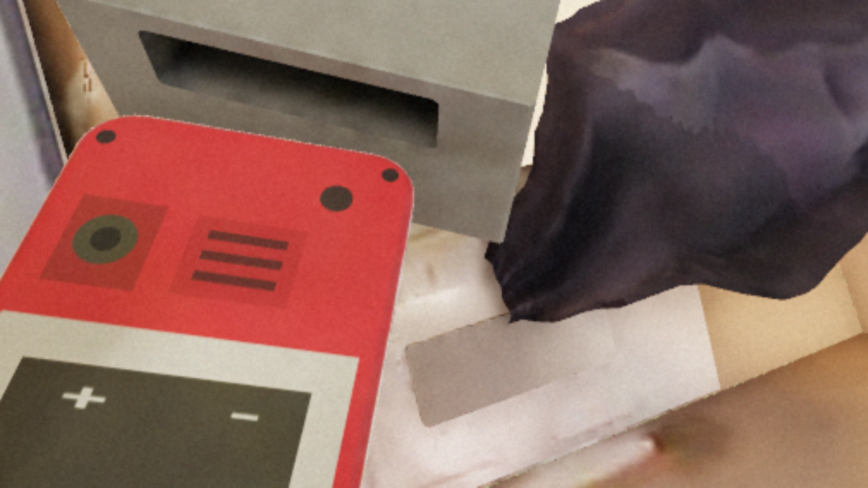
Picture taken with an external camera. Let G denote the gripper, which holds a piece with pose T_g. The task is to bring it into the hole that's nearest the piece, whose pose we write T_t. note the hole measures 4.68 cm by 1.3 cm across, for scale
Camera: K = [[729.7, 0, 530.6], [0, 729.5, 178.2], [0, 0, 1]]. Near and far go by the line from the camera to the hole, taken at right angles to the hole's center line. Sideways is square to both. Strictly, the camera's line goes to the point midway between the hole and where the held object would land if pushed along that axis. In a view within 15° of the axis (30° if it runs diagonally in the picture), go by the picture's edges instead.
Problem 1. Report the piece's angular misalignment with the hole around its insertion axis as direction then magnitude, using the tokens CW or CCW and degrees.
CW 3

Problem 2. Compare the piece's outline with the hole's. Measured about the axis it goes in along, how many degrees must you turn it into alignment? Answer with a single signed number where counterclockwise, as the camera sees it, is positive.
+3 degrees

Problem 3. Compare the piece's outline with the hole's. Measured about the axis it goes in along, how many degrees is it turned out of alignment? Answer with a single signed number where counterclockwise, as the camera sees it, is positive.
-3 degrees

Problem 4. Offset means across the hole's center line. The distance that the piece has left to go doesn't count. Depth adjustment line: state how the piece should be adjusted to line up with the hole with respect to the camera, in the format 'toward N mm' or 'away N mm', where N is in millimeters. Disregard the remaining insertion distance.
toward 2 mm

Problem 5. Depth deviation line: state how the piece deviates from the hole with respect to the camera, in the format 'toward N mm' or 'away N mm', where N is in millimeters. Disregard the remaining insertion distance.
away 2 mm

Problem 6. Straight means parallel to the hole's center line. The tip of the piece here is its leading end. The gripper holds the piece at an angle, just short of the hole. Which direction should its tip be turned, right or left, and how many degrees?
Right, 5 degrees

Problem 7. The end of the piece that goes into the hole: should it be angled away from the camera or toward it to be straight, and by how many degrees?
Toward the camera, 7°

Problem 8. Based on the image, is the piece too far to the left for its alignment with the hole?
No
